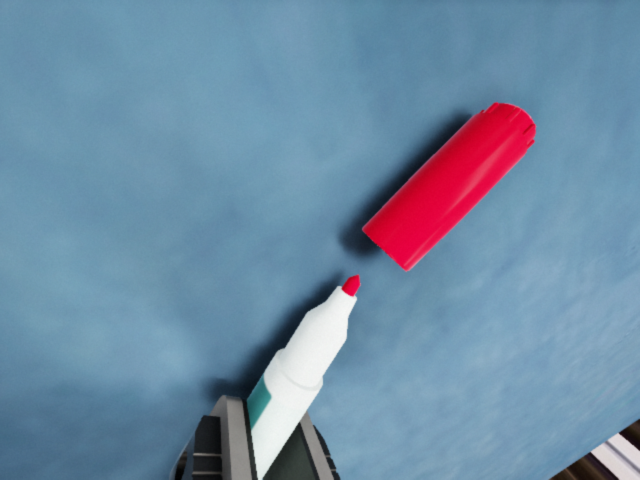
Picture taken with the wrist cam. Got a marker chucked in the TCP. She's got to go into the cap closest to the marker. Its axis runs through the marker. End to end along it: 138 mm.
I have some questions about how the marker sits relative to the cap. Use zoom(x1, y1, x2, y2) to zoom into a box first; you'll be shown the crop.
zoom(250, 170, 430, 350)
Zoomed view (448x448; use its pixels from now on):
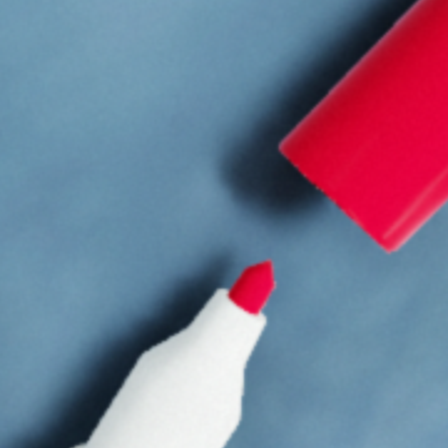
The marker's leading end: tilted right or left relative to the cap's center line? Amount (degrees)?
left, 12°
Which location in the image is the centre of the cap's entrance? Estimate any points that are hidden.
(332, 200)
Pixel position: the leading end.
(271, 259)
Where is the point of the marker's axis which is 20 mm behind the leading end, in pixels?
(183, 397)
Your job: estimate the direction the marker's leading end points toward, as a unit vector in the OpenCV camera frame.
[0.52, -0.85, -0.09]
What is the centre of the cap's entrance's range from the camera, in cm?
7.4 cm
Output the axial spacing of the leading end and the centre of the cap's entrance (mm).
10.0 mm
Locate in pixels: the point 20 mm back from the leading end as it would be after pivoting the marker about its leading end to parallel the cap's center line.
(157, 374)
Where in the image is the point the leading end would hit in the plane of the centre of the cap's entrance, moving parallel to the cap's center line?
(331, 199)
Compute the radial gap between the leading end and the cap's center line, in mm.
3.9 mm
